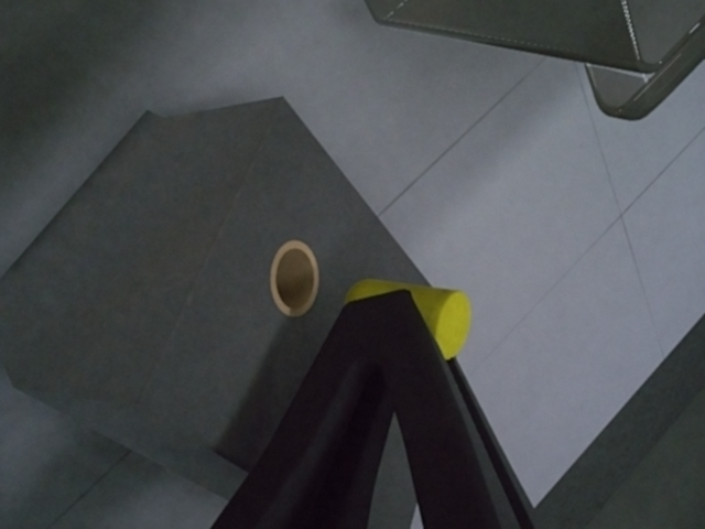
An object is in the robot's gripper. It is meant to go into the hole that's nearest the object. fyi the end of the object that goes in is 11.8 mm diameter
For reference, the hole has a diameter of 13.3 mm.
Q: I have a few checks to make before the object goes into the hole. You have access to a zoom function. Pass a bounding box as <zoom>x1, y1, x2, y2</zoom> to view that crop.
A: <zoom>140, 110, 460, 430</zoom>
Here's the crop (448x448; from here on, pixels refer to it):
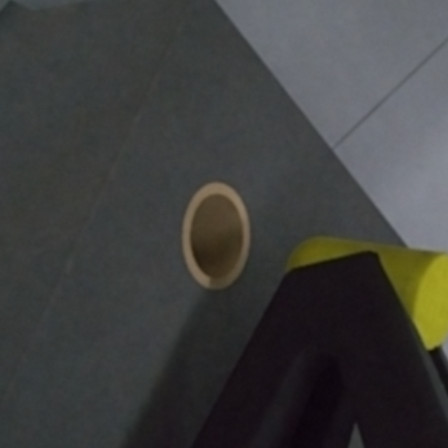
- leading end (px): (293, 266)
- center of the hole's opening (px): (217, 236)
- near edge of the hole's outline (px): (189, 235)
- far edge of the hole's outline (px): (243, 236)
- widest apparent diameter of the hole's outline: 85 px
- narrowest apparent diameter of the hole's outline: 53 px
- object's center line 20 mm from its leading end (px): (410, 295)
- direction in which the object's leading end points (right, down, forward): [-0.79, -0.16, 0.58]
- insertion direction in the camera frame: [-0.82, 0.01, 0.57]
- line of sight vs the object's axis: 55°
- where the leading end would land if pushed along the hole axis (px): (213, 264)

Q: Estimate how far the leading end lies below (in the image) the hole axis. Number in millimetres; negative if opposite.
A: 4.4

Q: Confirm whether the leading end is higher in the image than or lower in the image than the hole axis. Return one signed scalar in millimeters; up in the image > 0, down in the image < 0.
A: -4.4

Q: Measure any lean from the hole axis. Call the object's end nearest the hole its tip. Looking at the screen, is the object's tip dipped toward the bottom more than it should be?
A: No

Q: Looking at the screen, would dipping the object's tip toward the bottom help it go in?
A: Yes

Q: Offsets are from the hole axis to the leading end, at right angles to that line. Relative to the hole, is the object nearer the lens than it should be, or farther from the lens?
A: Nearer
